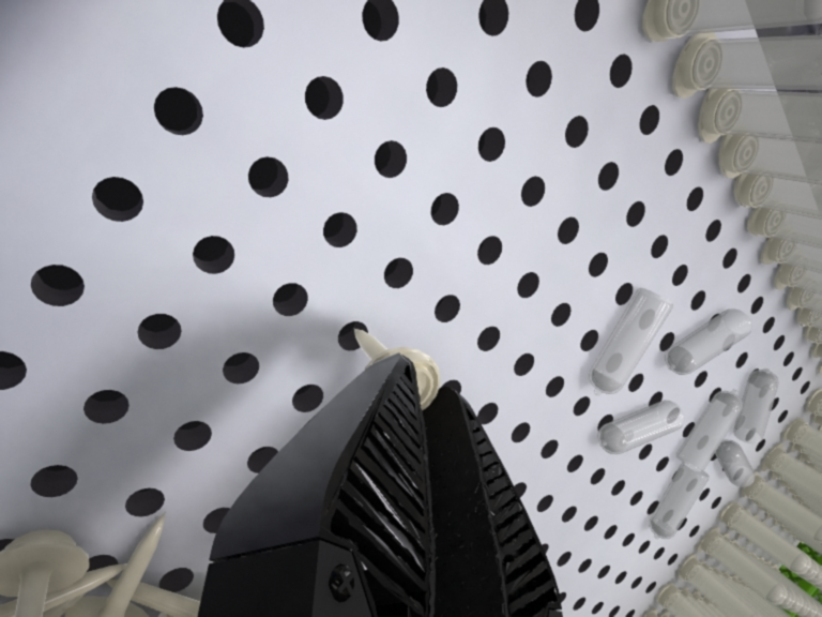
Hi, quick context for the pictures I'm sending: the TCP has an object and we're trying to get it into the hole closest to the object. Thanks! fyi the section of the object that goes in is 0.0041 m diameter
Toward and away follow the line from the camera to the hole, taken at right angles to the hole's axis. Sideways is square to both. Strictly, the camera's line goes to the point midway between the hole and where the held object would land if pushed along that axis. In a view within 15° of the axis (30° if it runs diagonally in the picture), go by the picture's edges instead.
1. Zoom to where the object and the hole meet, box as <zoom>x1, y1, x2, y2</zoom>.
<zoom>300, 260, 410, 370</zoom>
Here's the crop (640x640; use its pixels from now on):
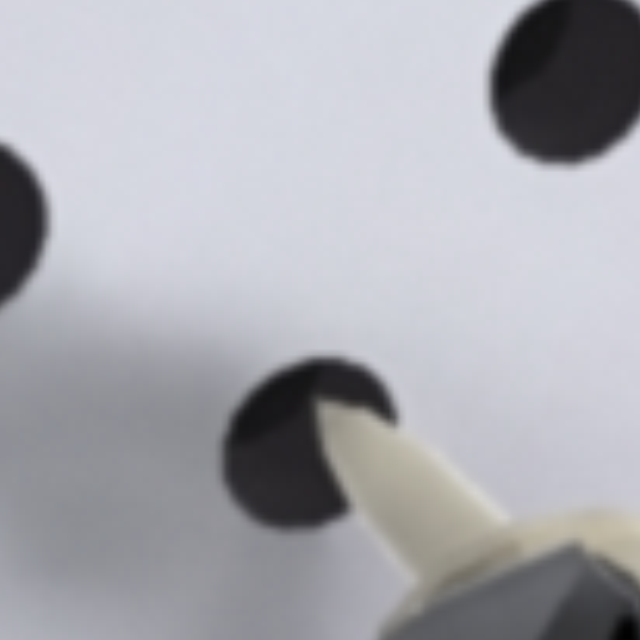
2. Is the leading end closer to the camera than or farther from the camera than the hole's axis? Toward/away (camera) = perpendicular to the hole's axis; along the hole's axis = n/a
closer
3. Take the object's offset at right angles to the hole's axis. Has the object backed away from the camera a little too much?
No
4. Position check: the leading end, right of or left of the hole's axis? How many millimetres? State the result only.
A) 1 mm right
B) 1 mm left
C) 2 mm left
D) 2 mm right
D
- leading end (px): (315, 398)
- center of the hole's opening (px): (310, 444)
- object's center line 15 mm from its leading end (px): (431, 521)
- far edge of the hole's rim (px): (362, 503)
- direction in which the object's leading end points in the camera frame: [-0.47, -0.37, 0.80]
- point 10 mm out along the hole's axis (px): (382, 526)
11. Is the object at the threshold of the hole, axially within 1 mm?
yes
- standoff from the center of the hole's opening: 0 mm
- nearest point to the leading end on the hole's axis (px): (313, 447)
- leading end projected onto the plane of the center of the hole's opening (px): (312, 396)
